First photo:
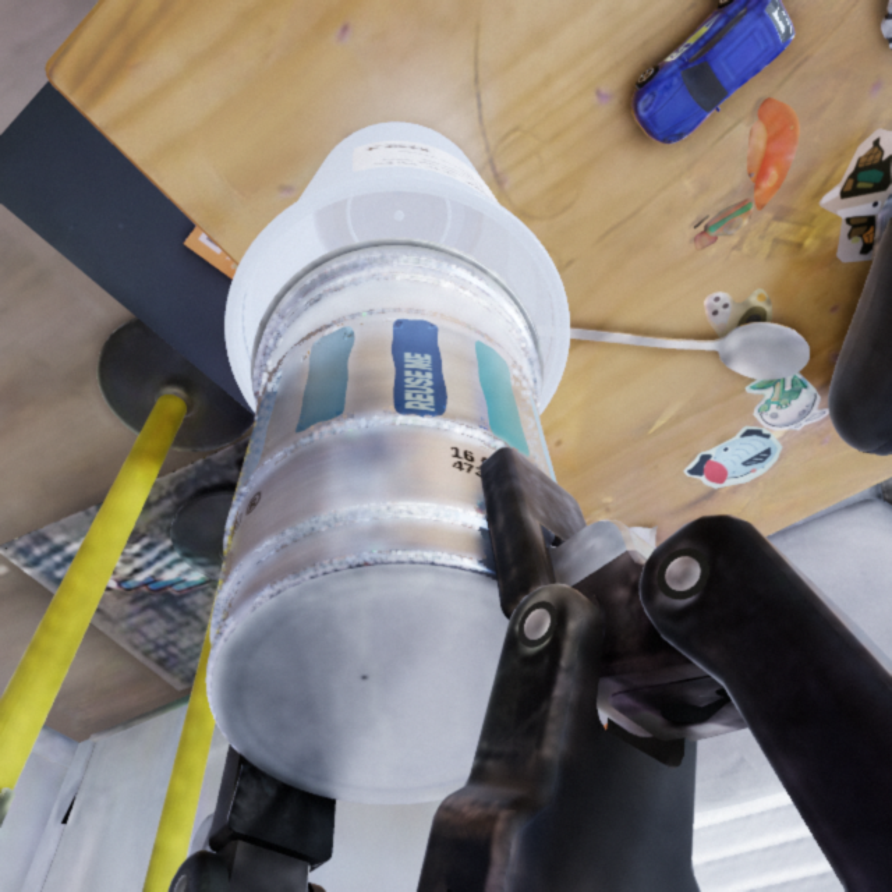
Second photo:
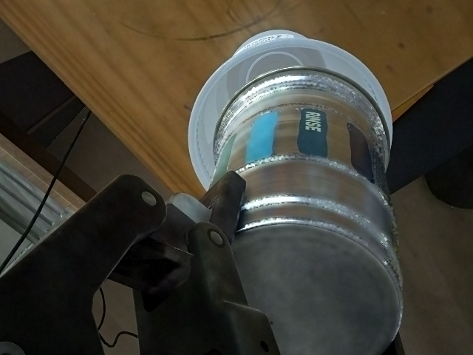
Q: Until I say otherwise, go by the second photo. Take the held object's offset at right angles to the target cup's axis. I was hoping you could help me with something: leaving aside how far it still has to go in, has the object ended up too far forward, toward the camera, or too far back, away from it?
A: back
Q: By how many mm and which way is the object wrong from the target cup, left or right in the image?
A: 4.1 mm right
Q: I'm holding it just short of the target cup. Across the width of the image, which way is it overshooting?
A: To the right.
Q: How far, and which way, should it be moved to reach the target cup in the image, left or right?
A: 4.1 mm left
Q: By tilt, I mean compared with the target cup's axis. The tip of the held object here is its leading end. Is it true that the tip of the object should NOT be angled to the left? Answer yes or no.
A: no
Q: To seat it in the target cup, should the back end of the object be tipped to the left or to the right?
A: right
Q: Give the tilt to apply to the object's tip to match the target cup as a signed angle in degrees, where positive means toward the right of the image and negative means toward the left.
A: -6.3°
